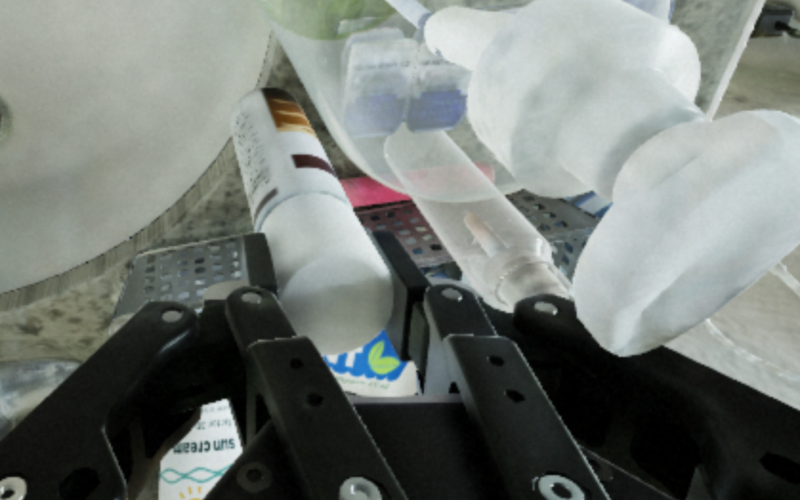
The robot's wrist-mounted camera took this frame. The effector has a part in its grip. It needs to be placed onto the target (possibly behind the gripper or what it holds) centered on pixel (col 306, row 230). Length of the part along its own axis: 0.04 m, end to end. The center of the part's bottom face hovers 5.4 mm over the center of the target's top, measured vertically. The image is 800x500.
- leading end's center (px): (309, 240)
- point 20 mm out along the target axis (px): (320, 271)
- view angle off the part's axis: 27°
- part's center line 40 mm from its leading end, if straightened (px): (344, 337)

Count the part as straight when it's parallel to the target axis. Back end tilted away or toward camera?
toward

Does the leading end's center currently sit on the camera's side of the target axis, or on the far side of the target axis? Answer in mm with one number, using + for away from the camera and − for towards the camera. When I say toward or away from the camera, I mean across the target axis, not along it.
0
